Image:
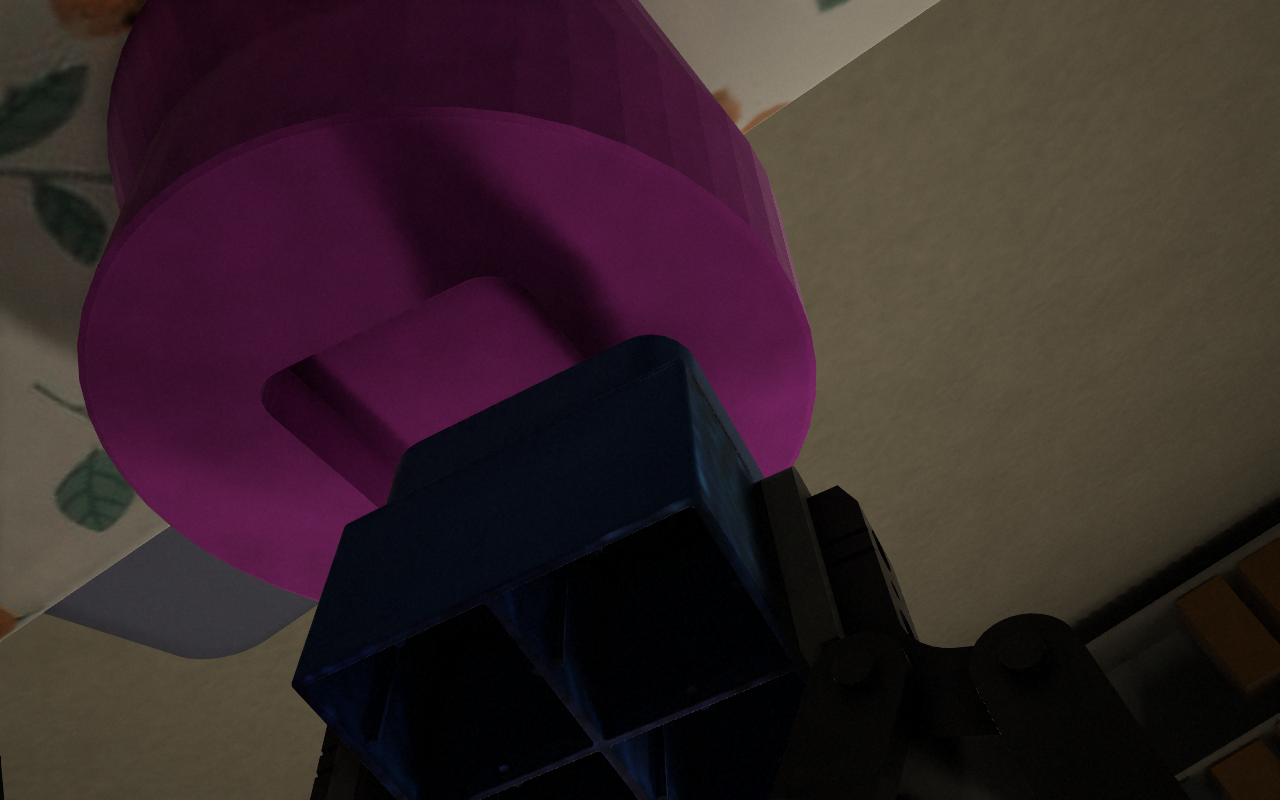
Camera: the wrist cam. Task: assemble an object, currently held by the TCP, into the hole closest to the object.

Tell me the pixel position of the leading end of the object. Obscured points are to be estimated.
(603, 513)

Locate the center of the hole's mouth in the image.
(461, 423)

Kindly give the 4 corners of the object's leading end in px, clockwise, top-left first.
(377, 461), (671, 316), (814, 563), (547, 676)

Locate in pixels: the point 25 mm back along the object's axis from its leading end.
(602, 605)

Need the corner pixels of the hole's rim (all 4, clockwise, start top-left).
(240, 389), (505, 261), (662, 454), (427, 550)

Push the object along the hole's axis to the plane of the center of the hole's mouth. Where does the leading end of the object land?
(596, 398)

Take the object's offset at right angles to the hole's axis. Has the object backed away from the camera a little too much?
No

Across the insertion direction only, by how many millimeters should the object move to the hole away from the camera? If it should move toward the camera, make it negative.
+7 mm

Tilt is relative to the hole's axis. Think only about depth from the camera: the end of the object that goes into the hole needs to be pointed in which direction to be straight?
Toward the camera

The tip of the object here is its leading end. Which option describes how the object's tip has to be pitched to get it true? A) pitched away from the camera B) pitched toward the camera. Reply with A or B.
B

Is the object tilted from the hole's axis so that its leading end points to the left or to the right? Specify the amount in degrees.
3 degrees right

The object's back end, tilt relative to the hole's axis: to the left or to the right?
left

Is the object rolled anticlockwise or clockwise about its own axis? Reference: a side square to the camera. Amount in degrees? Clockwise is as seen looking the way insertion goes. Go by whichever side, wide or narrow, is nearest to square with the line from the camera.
30 degrees anticlockwise

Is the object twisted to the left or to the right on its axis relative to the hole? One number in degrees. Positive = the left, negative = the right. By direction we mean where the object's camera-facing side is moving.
-1
